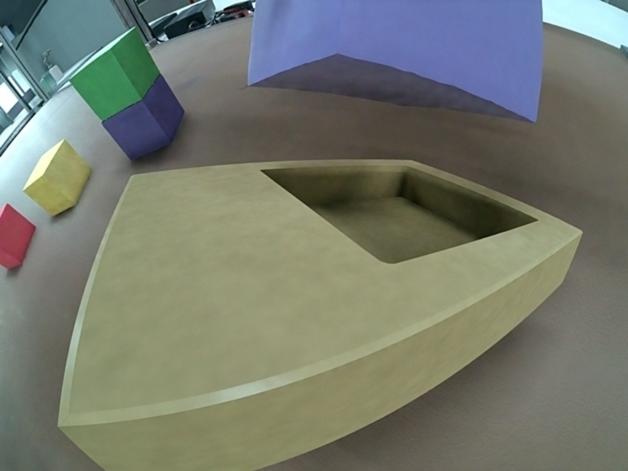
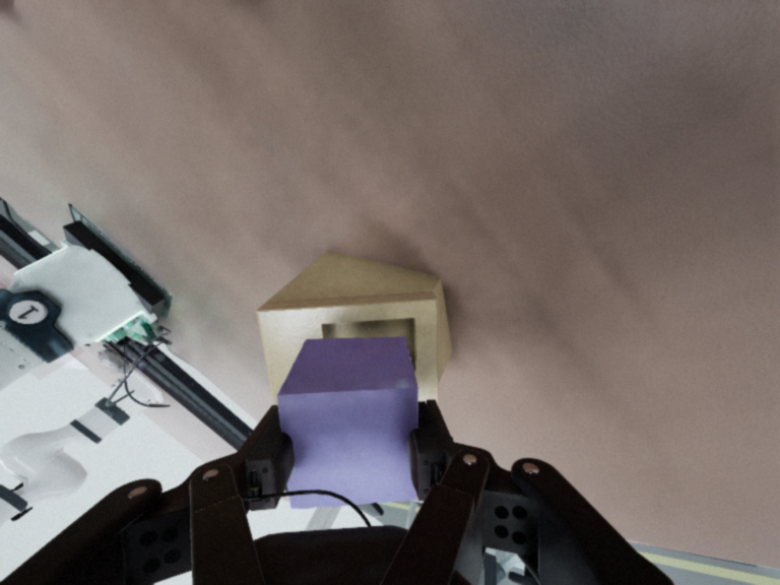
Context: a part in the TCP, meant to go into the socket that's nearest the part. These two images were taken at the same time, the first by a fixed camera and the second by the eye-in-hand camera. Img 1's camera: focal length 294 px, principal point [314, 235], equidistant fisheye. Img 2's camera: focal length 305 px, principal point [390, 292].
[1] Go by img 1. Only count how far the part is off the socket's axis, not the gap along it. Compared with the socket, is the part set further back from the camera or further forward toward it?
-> Further forward
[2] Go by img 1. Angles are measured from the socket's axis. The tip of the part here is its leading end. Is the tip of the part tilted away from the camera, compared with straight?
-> No
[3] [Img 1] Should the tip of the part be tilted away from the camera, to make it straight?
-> Yes
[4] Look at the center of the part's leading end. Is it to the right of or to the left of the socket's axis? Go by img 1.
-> left
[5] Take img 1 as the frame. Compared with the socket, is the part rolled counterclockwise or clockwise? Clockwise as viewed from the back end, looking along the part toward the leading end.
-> clockwise
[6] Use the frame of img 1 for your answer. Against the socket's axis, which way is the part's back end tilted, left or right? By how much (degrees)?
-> 0°
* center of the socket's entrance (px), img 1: [401, 190]
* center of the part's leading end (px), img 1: [385, 93]
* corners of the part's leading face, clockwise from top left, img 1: [246, 87], [334, 55], [537, 125], [401, 106]
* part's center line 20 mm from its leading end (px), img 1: [391, 22]
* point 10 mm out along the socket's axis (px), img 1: [406, 156]
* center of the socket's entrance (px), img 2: [371, 361]
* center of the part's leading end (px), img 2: [357, 379]
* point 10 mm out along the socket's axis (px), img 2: [371, 369]
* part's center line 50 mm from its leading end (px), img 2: [352, 436]
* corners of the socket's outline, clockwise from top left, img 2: [321, 323], [415, 317], [418, 396], [331, 402]
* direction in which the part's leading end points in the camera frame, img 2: [-0.06, -0.25, 0.97]
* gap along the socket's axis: 26.4 mm
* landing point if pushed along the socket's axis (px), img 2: [359, 358]
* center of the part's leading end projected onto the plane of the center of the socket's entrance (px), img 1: [373, 189]
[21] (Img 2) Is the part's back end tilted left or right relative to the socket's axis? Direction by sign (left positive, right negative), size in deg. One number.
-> -1
